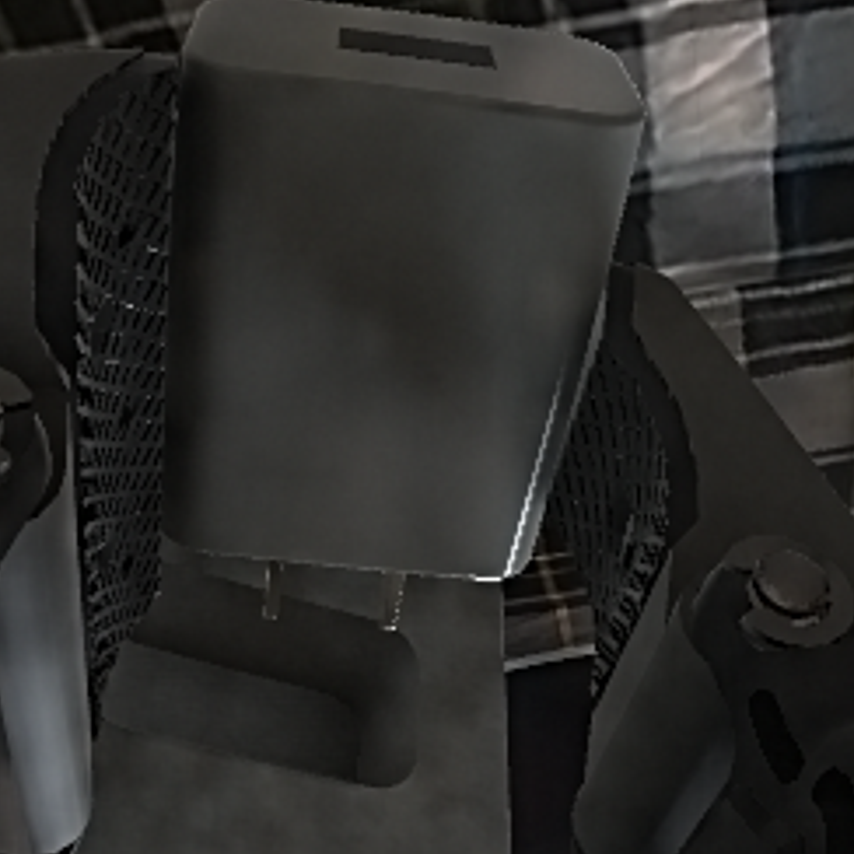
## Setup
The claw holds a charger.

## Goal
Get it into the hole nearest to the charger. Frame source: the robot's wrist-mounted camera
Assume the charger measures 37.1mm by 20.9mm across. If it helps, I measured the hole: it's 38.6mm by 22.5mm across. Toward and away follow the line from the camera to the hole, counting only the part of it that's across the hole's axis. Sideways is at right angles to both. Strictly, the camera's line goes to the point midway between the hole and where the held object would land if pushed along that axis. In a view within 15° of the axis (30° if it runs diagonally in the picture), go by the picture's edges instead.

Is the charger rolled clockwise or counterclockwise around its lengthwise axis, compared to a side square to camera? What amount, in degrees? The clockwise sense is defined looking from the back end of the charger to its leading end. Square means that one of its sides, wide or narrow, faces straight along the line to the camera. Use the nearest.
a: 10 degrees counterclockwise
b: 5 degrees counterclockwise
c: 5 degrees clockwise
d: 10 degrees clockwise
b
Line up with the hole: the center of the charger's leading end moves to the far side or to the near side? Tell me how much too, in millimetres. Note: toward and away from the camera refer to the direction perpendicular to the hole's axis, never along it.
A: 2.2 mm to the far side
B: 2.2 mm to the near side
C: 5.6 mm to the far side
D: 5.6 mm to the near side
D
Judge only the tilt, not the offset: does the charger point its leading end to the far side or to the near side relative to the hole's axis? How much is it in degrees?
Near side, 4 degrees
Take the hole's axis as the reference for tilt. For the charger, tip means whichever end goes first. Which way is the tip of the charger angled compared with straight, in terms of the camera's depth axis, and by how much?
Toward the camera, 4°
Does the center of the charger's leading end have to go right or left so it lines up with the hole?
Left
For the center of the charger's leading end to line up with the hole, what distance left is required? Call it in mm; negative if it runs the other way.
+2.5
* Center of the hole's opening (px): [259, 671]
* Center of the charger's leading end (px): [328, 612]
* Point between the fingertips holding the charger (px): [376, 270]
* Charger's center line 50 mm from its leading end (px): [393, 196]
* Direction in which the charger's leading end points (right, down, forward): [-0.13, 0.84, 0.52]
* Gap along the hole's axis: 8.8 mm
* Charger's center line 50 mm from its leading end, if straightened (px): [547, 293]
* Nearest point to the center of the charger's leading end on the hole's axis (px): [286, 632]
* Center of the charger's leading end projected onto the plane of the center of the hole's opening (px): [300, 651]
